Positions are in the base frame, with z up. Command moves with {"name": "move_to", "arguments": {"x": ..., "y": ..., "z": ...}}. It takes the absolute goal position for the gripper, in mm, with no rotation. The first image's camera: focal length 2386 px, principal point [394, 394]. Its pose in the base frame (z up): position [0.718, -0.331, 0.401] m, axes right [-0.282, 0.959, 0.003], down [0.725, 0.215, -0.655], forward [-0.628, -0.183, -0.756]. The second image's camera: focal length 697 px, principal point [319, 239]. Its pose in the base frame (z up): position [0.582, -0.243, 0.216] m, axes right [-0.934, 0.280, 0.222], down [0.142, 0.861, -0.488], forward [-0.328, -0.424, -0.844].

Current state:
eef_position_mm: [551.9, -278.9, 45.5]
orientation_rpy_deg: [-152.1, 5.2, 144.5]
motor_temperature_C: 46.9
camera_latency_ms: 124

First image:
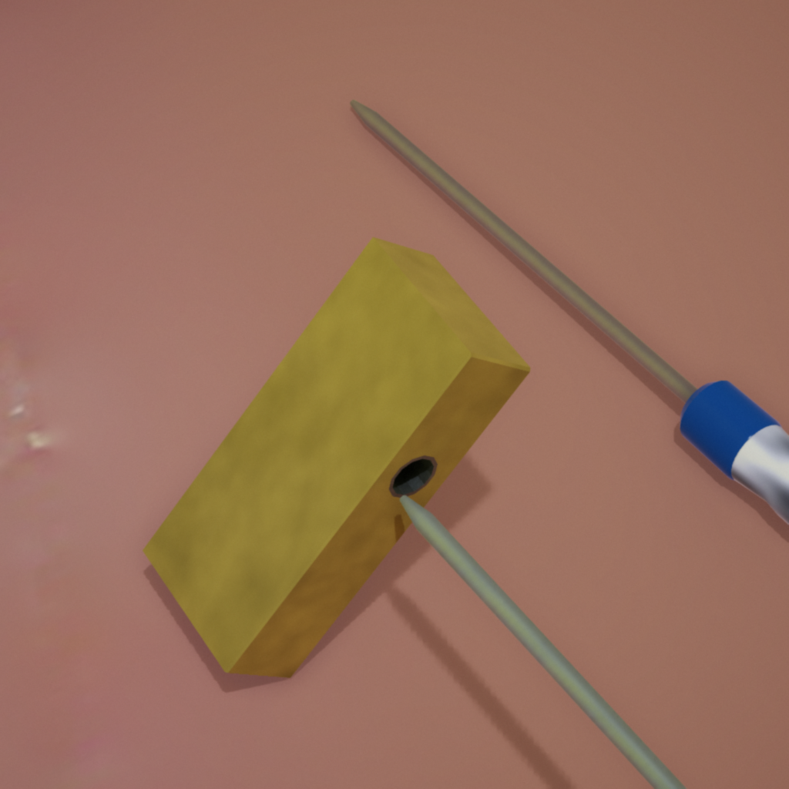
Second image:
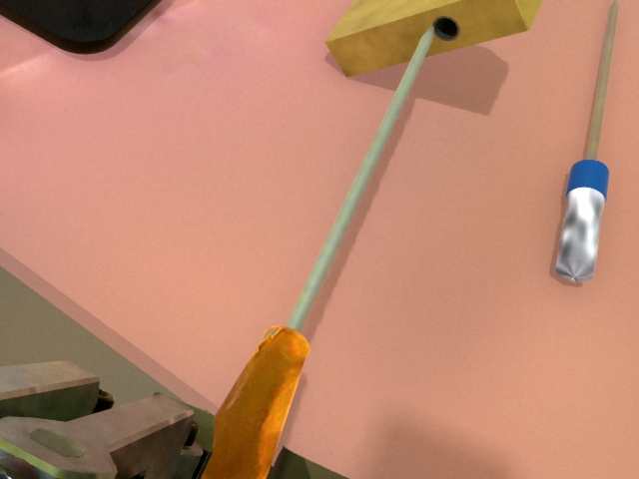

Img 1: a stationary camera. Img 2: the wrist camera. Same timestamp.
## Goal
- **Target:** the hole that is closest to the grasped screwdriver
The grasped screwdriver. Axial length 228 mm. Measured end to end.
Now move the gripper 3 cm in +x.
{"name": "move_to", "arguments": {"x": 581.9, "y": -278.9, "z": 45.5}}

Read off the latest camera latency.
124 ms

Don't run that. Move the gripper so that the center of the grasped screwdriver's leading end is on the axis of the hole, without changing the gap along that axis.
{"name": "move_to", "arguments": {"x": 548.5, "y": -275.9, "z": 45.3}}
